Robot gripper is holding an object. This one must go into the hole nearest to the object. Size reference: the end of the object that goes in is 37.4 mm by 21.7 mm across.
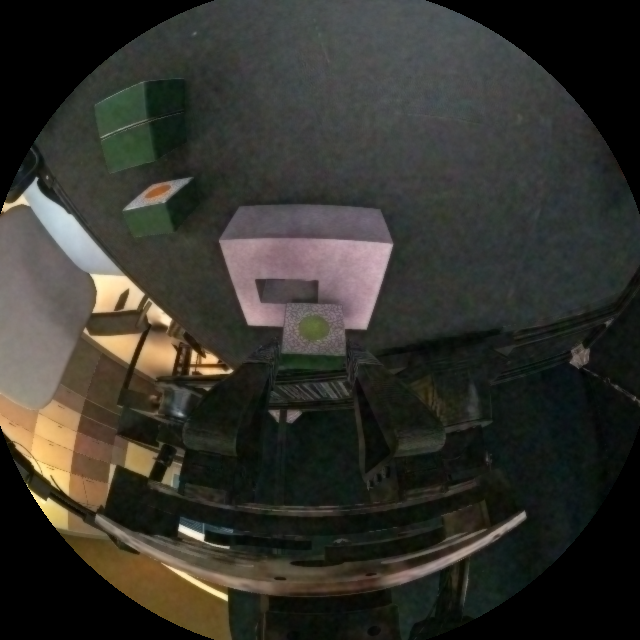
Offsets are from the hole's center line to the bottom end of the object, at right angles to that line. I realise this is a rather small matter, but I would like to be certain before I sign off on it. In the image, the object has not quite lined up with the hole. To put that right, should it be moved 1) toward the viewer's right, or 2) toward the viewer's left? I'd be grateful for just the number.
2
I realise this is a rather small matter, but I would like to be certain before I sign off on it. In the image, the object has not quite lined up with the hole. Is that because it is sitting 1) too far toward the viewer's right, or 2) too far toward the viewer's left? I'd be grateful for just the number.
1
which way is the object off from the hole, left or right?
right
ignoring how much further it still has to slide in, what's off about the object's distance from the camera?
it's too far
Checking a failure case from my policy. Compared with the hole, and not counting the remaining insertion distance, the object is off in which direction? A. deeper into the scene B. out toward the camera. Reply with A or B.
A
